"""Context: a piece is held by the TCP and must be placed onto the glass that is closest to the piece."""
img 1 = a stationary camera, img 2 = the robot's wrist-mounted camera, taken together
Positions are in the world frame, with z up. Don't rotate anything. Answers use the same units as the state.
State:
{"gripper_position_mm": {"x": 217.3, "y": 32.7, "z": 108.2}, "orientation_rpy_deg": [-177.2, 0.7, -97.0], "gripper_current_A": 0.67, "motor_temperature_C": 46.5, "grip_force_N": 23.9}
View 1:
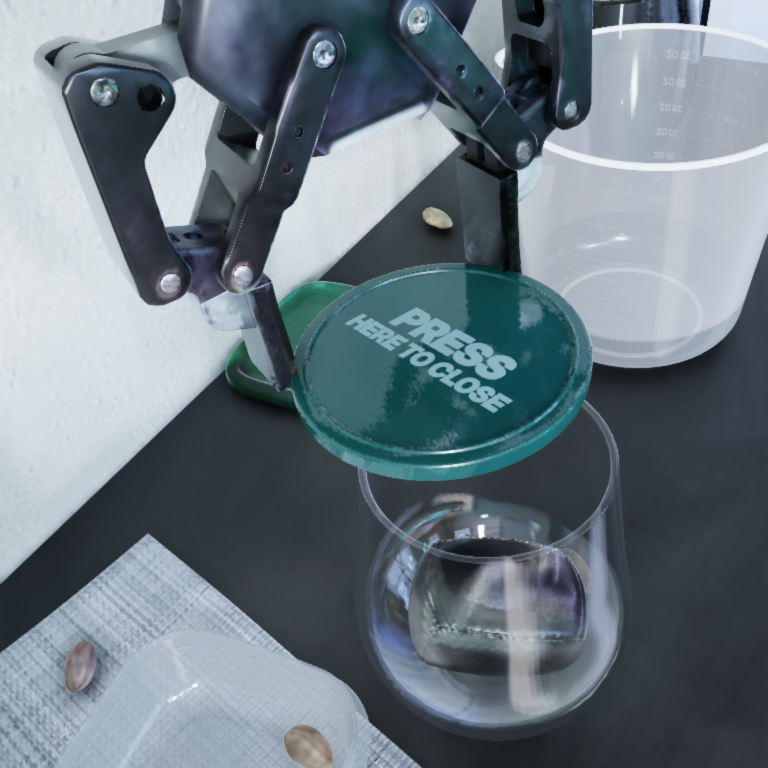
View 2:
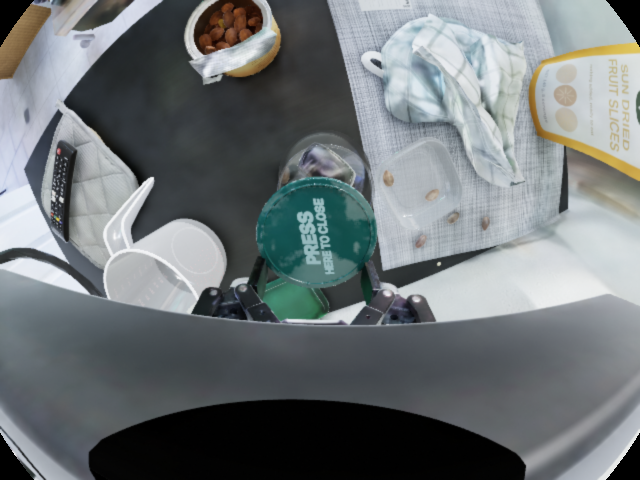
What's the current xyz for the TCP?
{"x": 217.3, "y": 32.7, "z": 108.2}

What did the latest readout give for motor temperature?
46.5 C

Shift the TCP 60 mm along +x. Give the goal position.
{"x": 277.3, "y": 32.7, "z": 108.2}
